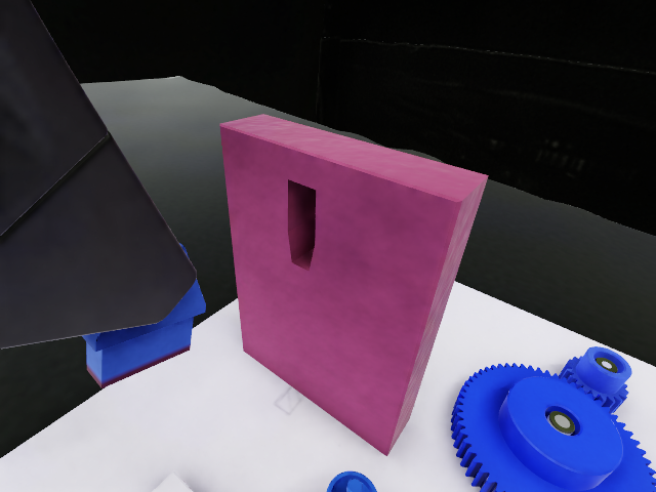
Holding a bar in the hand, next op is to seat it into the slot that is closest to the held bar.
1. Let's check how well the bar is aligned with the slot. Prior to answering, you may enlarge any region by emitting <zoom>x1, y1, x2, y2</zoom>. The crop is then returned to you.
<zoom>150, 120, 340, 310</zoom>
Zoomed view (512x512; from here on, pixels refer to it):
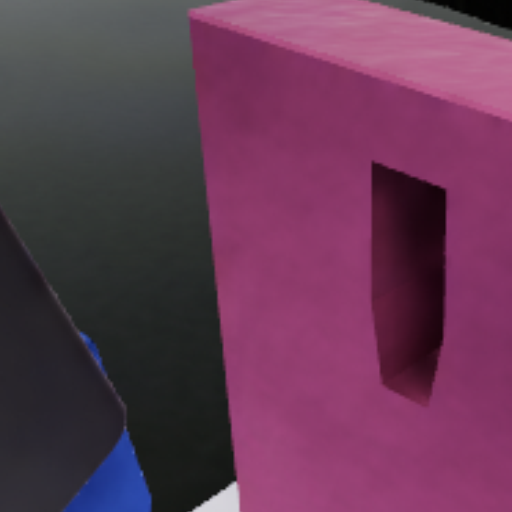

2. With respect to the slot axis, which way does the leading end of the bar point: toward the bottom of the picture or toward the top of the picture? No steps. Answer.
Down

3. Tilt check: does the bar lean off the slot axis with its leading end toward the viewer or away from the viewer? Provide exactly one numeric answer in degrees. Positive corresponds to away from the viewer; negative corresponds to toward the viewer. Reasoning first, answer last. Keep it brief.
If it were straight, the bar would be seen about 67° from end-on
It's seen about 59° from end-on
Its tail end leans 67 - 59 = 8° toward the viewer, so its leading end points away from the viewer
Final answer: 8

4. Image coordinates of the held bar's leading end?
(121, 461)

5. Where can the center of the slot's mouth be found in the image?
(407, 294)

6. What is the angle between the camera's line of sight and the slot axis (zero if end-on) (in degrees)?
49

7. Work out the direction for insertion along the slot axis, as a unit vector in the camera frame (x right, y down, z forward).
[0.60, -0.41, 0.69]

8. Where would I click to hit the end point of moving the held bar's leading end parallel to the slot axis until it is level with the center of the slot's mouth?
(405, 294)
